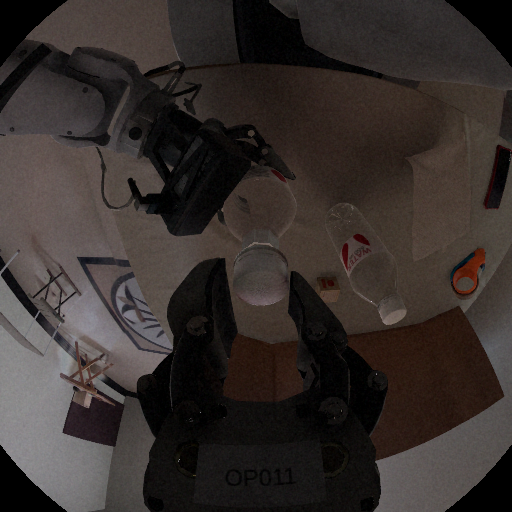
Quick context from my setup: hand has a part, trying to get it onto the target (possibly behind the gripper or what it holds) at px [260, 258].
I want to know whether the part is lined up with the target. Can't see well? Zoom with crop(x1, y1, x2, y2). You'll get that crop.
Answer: crop(210, 210, 330, 330)
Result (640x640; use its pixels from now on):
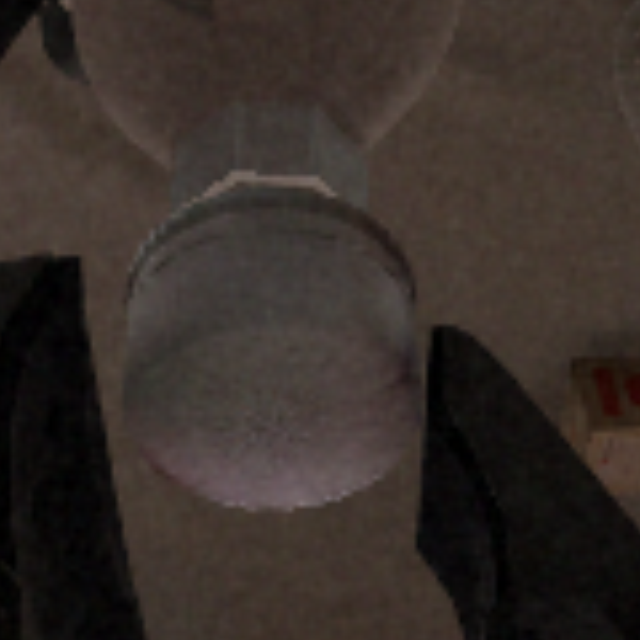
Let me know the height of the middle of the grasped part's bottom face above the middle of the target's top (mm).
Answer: 14
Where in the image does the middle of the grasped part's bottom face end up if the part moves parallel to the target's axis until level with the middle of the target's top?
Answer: (270, 226)
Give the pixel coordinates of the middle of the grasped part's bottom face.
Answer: (270, 300)
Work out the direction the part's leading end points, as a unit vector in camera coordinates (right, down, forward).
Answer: [0.01, -0.66, 0.75]
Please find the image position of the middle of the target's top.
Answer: (267, 256)
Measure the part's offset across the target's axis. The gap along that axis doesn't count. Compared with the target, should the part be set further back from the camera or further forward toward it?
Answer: Further back
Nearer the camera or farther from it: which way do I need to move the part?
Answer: Farther from it.
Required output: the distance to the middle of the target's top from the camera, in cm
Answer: 14.9 cm
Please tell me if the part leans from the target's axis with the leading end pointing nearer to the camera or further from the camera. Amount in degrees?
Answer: 2 degrees nearer
